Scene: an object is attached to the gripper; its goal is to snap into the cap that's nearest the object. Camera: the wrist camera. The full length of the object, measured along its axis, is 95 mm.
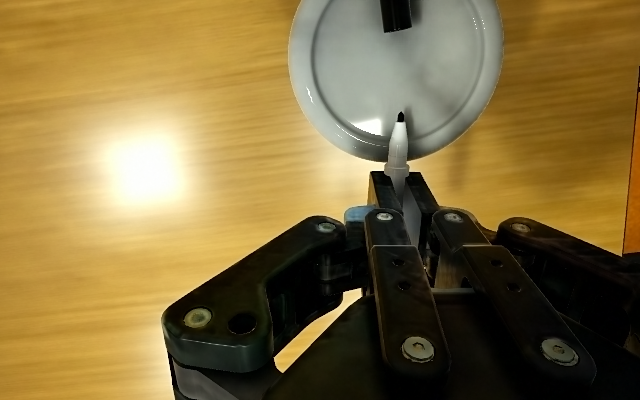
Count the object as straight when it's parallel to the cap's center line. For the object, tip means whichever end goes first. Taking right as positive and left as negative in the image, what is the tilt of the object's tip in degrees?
11.5°
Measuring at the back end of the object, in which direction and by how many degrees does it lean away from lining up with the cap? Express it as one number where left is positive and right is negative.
+11.5°
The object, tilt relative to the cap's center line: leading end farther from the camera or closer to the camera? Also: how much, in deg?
closer, 1.7 degrees
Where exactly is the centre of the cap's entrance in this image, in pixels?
[397, 30]
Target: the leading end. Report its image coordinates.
[401, 110]
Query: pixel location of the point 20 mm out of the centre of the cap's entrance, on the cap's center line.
[405, 88]
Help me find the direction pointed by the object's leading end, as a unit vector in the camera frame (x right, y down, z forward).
[0.01, -0.93, -0.37]
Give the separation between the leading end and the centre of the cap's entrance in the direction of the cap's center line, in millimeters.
27.8 mm
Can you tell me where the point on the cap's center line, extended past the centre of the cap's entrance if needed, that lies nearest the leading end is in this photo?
[407, 110]
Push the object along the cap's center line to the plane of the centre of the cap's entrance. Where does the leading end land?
[391, 31]
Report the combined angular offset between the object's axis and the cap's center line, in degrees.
11.7 degrees
